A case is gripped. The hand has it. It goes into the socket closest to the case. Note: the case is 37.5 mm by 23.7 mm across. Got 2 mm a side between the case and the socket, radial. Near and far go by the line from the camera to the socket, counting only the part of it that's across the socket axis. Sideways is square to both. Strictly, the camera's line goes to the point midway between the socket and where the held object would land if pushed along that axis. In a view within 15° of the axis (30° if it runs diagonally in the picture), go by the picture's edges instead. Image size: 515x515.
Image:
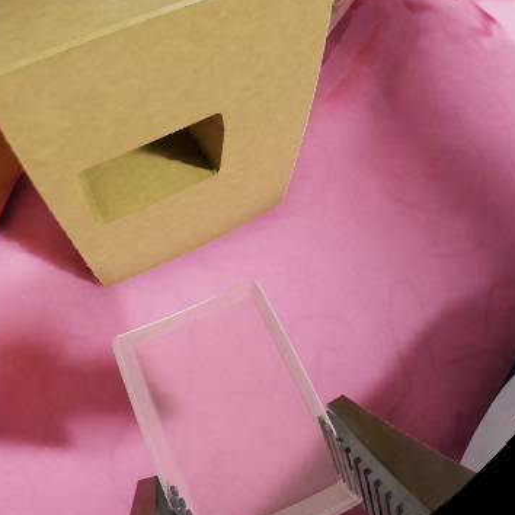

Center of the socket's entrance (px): [156, 174]
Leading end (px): [186, 314]
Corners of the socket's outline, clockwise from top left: [68, 175], [225, 109], [221, 172], [95, 228]
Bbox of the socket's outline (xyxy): [68, 109, 225, 228]
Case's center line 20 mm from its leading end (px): [216, 384]

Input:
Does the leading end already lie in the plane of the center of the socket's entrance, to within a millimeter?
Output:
No
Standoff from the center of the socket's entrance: 34 mm
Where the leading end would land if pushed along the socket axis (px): [137, 213]
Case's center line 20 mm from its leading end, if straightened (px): [221, 382]

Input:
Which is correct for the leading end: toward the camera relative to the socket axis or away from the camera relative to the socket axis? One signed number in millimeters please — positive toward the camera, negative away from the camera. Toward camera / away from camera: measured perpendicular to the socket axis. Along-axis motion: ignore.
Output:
-14

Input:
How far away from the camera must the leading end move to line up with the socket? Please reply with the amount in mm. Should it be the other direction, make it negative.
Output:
-14

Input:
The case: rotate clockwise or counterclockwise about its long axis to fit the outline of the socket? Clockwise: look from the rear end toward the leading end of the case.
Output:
Clockwise

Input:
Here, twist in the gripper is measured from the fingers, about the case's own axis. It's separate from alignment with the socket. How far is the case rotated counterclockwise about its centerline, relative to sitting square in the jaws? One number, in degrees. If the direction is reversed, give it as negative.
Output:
1.3

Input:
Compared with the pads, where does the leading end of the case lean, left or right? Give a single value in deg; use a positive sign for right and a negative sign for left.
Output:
-0.3
